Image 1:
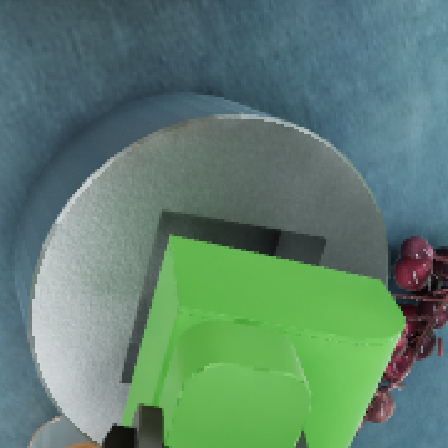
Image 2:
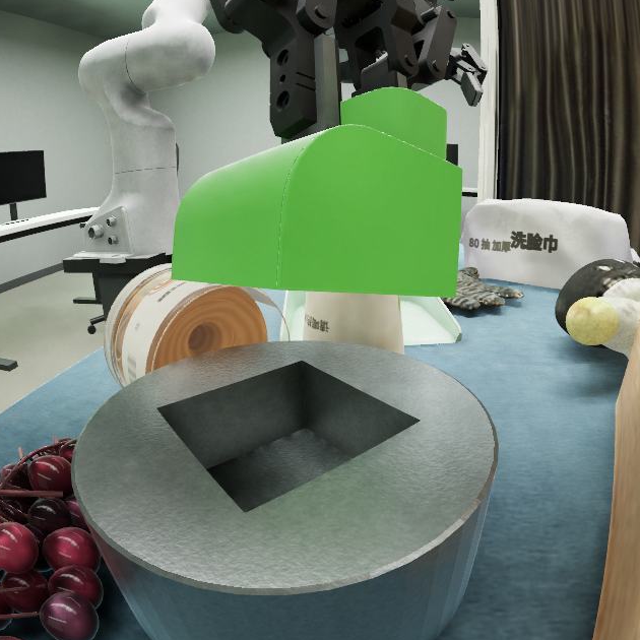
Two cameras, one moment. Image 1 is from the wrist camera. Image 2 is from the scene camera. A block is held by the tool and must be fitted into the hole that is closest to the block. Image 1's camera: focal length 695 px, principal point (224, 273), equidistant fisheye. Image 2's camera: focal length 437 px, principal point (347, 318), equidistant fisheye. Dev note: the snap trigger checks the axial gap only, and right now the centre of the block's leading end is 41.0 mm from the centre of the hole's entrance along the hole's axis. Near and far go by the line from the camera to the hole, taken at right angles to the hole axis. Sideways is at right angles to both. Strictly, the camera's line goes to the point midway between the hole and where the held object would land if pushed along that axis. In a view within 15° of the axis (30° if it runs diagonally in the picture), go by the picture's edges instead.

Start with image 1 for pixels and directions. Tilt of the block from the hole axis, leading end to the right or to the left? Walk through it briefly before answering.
Leading end at (248, 352)
30 mm back along its center line: (265, 415)
If it were straight, that would be at (293, 405)
The difference has a component of 27.8 px to the left
At about 3.97 px/mm, that's 27.8 / 3.97 = 7.0 mm
Its tail end leans asin(7.0 / 30) = 13° that way, so its leading end points to the right
Answer: Right

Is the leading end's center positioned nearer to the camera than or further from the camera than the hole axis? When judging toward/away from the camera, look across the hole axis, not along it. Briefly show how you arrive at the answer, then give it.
Image 1: leading end at (248, 352), hole at (225, 310)
Image 2: leading end at (307, 287), hole at (280, 417)
Let g be the gap along the axis, d the offset away from image 1's camera, and s the offset to the right in image 1
s ≈ -3.2 mm
In image 1 it looks 13.4 mm out along the axis: 0.54 g + 0.84 d + 0.01 s = 13.4
In image 2 it looks 36.0 mm out along the axis: 0.86 g + 0.06 d - 0.51 s = 36.0
Solving: g = 40.7 mm, d = -10.2 mm
Answer: Nearer
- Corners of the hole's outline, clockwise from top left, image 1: (161, 209), (327, 238), (277, 392), (120, 383)
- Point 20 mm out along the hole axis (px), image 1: (247, 335)
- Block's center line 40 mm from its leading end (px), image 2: (317, 152)
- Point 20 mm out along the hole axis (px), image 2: (275, 359)
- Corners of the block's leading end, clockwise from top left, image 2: (170, 279), (321, 286), (456, 298), (279, 290)
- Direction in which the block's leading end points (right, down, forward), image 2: [-0.07, 0.99, 0.09]
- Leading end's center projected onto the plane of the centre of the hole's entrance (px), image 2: (313, 411)
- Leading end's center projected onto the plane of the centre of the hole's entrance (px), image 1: (201, 296)

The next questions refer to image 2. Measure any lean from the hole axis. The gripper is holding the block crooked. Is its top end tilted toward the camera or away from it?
away

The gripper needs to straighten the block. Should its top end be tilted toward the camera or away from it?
toward
